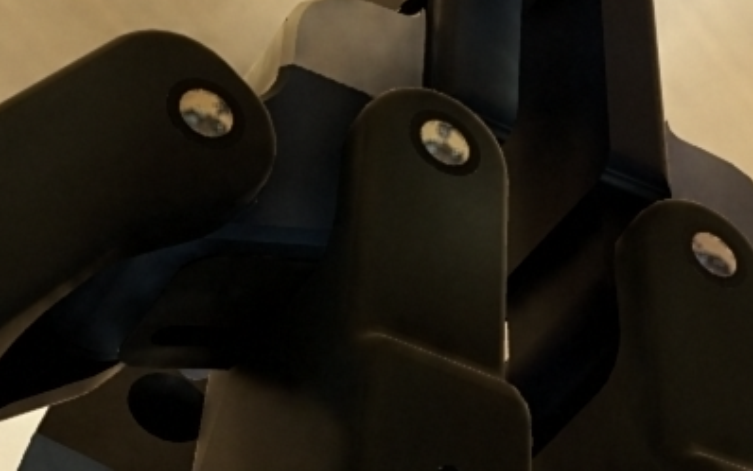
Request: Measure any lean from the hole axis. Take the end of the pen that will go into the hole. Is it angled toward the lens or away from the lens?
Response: Away from the lens
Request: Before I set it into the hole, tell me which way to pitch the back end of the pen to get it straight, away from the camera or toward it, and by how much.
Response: Away from the camera by 4°
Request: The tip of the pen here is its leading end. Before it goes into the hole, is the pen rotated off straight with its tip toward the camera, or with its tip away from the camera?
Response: It's rotated with its tip away from the camera.
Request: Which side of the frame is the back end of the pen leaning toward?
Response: Right
